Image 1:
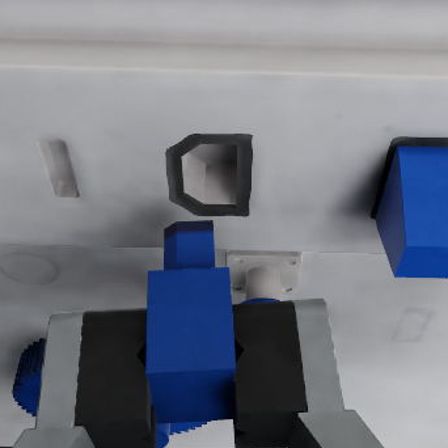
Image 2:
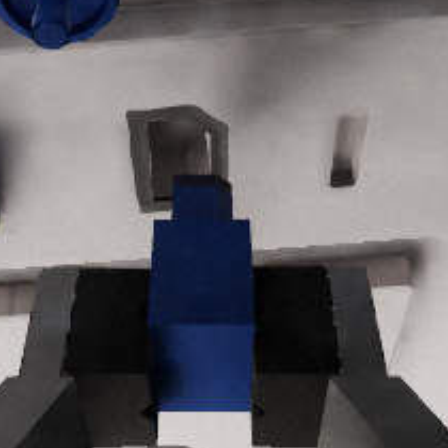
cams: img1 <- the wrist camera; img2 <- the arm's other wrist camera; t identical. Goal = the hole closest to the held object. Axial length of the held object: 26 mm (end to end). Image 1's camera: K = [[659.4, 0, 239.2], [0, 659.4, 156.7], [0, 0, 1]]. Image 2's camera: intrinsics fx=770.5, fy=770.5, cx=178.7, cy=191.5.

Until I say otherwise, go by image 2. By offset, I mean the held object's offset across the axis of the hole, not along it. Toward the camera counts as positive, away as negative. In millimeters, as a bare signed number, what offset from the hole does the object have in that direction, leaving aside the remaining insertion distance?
3
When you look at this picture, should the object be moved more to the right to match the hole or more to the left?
left
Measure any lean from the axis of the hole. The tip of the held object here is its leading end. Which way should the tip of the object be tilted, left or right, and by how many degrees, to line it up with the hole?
Left, 5 degrees
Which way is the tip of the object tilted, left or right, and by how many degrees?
Right, 5 degrees
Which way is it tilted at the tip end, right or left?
right
